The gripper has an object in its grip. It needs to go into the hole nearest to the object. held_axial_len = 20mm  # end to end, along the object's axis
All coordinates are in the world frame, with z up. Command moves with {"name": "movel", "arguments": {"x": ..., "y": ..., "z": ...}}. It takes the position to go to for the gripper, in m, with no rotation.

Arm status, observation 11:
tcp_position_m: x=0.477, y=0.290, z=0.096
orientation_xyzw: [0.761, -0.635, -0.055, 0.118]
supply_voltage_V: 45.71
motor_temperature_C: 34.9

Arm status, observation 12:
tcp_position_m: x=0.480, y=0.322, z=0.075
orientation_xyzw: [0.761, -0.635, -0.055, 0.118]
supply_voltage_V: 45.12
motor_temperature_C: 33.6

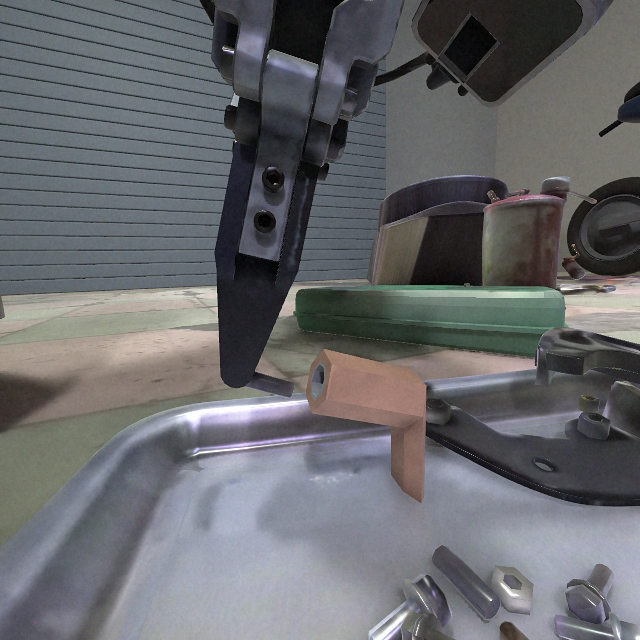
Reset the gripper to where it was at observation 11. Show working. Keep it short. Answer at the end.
Now at x=0.480, y=0.322, z=0.075
Move by x=-0.003, y=-0.032, z=0.021
x: 0.480 - 0.003 = 0.477
y: 0.322 - 0.032 = 0.290
z: 0.075 + 0.021 = 0.096
So: {"name": "movel", "arguments": {"x": 0.477, "y": 0.290, "z": 0.096}}
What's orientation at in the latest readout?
[0.761, -0.635, -0.055, 0.118]
